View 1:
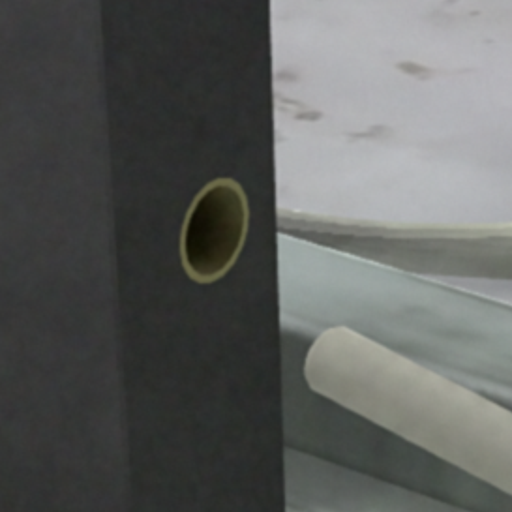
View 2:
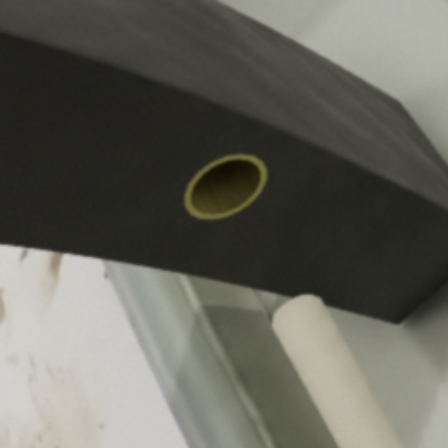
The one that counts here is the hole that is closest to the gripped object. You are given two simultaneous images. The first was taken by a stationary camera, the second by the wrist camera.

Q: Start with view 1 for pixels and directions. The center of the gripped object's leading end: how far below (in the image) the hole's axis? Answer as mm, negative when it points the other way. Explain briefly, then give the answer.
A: Leading end at (325, 356), hole at (214, 230)
Gap along the axis ≈ 17.6 mm
Pushed straight in, it lands at (191, 311)
Its miss has a component of 84.1 px toward the bottom of the picture
Scale that way ≈ 9.54 px/mm
Offset = 84.1 / 9.54 = 8.8 mm
Answer: 8.8
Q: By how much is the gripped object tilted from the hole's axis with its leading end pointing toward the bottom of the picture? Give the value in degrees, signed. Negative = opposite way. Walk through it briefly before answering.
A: Leading end at (325, 356)
10 mm back along its center line: (400, 395)
If it were straight, that would be at (405, 383)
The difference has a component of 13.2 px toward the bottom of the picture
At about 10.04 px/mm, that's 13.2 / 10.04 = 1.3 mm
Its back end leans asin(1.3 / 10) = 7° that way, so its leading end points toward the top of the picture
Answer: -7
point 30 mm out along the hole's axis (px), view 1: (450, 304)
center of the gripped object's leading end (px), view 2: (294, 309)
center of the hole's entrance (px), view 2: (226, 187)
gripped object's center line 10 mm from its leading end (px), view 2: (328, 369)
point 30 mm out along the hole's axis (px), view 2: (317, 350)
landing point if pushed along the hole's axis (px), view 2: (246, 222)
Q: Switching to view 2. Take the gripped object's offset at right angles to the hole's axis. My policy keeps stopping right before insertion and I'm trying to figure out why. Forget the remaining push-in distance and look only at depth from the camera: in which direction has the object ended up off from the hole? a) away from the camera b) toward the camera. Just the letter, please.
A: a
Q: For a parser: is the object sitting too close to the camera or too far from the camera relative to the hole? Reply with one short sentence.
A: It is too far from the camera.
